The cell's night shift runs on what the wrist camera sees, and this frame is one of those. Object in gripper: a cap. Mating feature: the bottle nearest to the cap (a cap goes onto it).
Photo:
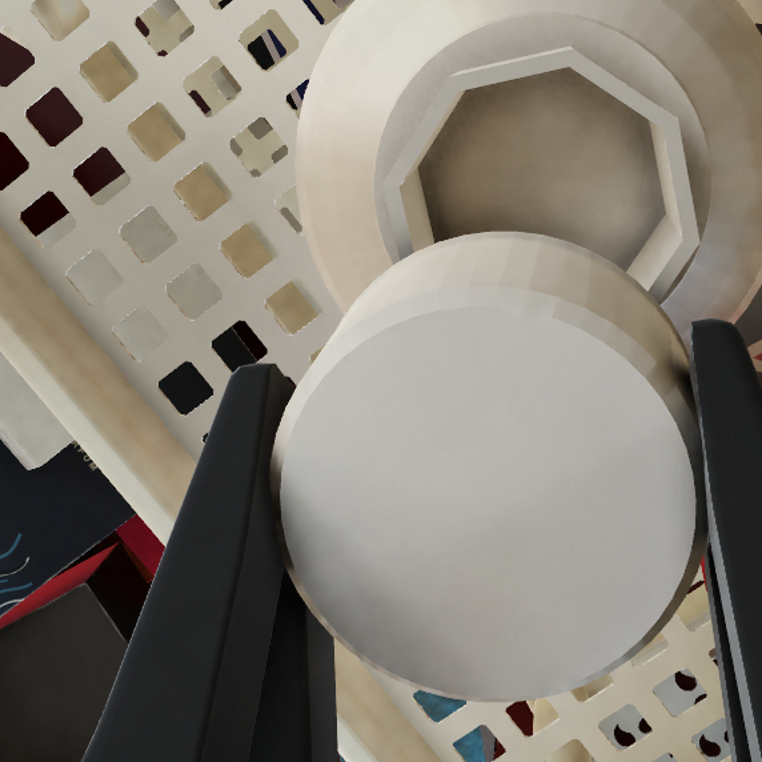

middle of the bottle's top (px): [540, 214]
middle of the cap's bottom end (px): [505, 423]
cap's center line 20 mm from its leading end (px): [488, 500]
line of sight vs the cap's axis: 17°
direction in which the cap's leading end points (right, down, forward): [0.09, -0.29, 0.95]

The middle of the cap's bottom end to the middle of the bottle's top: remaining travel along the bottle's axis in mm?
Can't tell exactly when looking along the axis: roughly 1 to 14 mm. A look from the side would help.
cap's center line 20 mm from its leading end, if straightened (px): [498, 494]
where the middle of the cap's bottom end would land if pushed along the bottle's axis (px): [507, 408]

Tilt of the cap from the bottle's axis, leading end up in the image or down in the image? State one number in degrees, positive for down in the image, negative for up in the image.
-1

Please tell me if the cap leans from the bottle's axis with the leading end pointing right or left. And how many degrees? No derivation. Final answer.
right, 2°

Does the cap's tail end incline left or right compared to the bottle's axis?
left

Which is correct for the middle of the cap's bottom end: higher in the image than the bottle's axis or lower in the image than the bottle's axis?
lower

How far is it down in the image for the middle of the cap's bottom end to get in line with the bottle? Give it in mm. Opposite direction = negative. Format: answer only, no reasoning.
-18.0
